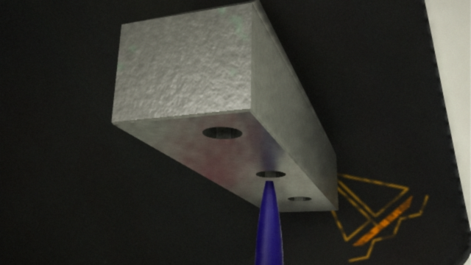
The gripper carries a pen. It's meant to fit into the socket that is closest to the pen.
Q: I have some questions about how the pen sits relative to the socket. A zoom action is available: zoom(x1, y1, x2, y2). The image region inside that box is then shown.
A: zoom(180, 125, 320, 265)
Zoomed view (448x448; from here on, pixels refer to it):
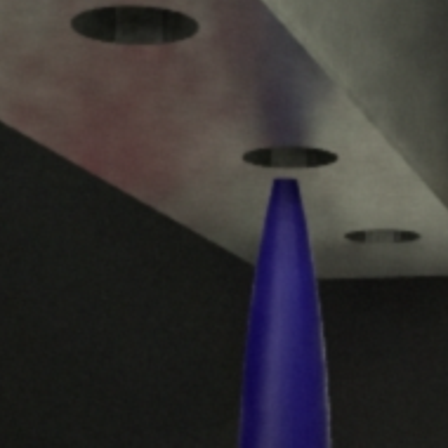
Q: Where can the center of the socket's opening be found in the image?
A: (290, 157)
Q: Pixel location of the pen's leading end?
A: (285, 178)
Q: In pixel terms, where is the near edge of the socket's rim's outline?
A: (290, 146)
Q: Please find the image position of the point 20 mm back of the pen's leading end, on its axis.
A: (284, 377)
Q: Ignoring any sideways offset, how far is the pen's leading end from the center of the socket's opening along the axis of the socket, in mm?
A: 1 mm
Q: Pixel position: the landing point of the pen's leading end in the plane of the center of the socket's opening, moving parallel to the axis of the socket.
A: (285, 165)
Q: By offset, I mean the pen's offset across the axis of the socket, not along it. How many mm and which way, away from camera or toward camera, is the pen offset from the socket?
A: 4 mm away from the camera.
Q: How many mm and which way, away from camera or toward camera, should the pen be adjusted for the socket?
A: 4 mm toward the camera.
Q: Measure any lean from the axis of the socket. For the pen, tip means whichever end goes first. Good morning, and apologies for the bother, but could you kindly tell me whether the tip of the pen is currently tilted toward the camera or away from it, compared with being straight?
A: Toward
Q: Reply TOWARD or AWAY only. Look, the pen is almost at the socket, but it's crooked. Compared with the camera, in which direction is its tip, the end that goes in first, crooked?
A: TOWARD
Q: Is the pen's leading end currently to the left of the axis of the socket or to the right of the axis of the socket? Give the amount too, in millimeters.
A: 0 mm
